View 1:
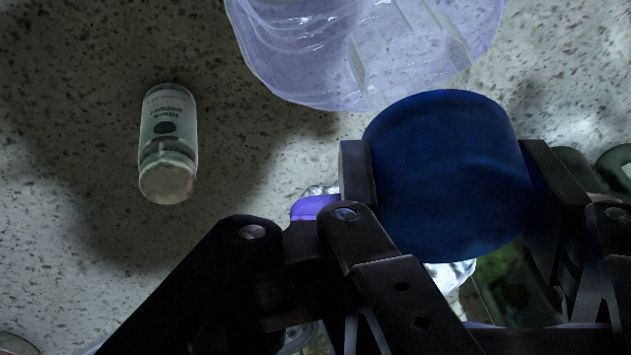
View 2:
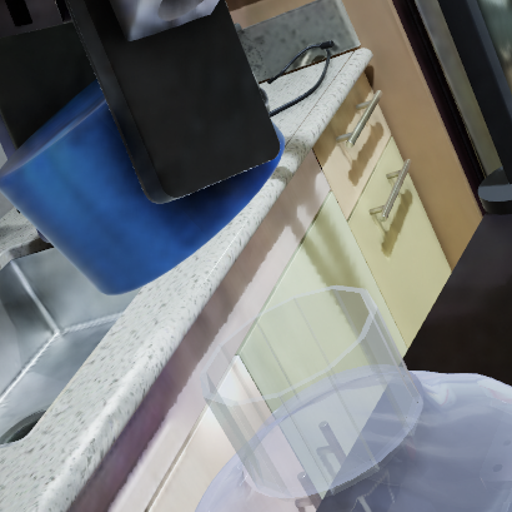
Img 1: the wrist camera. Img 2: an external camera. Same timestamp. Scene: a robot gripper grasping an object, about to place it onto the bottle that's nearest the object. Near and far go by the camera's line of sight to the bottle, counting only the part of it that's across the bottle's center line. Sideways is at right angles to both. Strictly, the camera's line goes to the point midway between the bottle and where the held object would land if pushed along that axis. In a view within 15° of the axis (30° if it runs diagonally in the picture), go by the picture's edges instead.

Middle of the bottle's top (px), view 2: [286, 341]
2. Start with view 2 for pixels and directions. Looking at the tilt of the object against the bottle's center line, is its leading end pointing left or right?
Right
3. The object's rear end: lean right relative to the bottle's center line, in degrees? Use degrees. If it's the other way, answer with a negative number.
-12.9
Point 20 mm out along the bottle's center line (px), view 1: [440, 117]
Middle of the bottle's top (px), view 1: [419, 81]
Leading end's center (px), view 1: [434, 142]
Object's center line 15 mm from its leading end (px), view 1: [443, 185]
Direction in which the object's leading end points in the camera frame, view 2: [0.58, 0.72, 0.39]
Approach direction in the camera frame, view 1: [-0.17, -0.64, 0.75]
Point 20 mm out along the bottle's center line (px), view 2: [238, 251]
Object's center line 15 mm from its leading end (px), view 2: [137, 150]
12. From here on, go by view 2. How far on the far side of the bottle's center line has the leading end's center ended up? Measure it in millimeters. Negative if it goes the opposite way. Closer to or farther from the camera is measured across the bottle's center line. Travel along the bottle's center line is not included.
3.2
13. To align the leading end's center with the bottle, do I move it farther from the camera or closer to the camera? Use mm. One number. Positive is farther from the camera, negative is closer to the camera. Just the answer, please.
-3.2
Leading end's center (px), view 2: [195, 214]
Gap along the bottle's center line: 28.8 mm
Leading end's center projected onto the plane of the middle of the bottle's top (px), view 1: [404, 86]
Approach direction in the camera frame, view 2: [0.39, 0.84, 0.39]
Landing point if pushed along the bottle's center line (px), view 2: [266, 344]
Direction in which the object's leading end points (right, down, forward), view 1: [-0.04, -0.78, 0.63]
